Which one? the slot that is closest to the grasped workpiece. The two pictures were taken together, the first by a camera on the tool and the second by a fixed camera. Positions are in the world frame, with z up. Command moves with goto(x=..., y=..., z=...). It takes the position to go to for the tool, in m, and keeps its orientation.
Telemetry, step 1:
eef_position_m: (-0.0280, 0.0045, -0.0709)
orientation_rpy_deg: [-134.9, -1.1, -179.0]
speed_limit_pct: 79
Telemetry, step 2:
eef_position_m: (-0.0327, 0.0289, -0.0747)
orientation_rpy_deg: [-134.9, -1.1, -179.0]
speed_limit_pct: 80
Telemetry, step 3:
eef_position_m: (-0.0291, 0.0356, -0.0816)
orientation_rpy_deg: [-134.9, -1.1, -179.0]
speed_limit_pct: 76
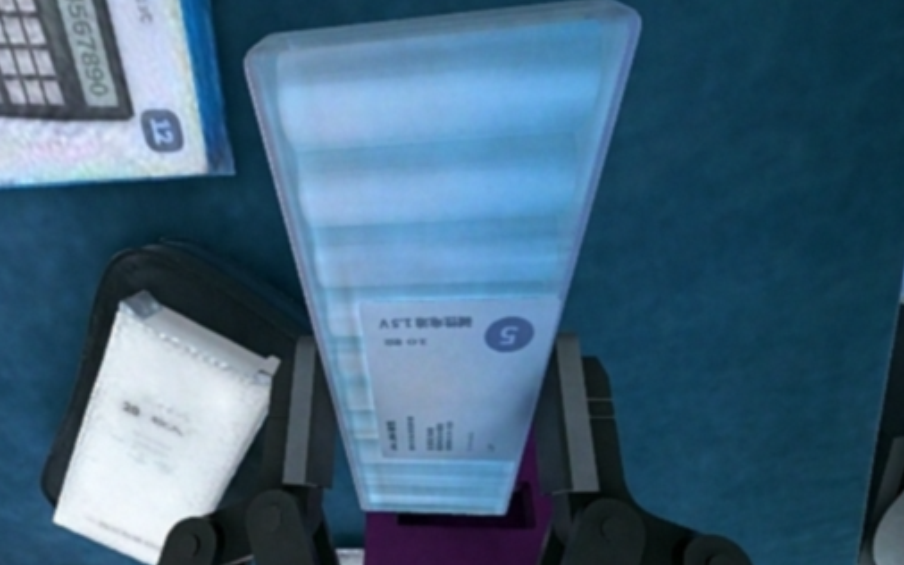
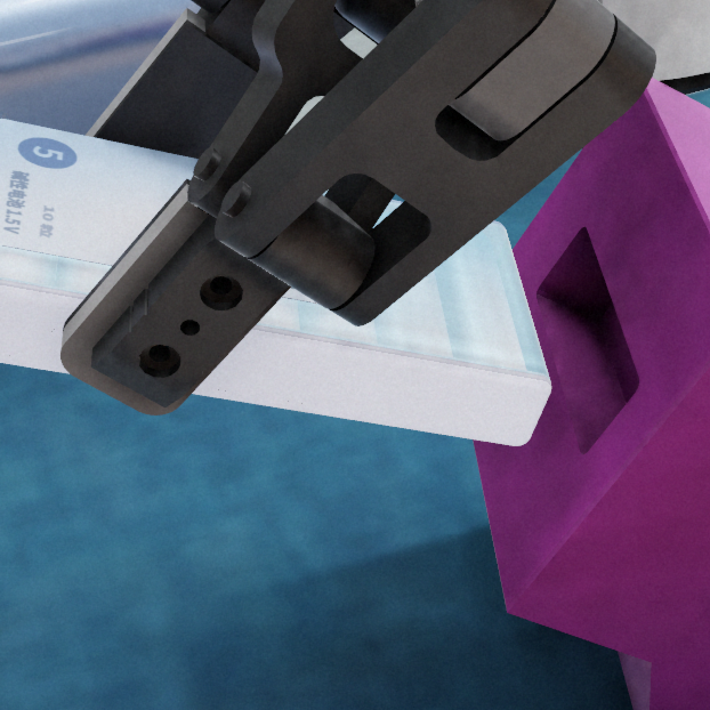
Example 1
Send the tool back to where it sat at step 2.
goto(x=-0.0327, y=0.0289, z=-0.0747)

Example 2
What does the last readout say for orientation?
[-134.9, -1.1, -179.0]
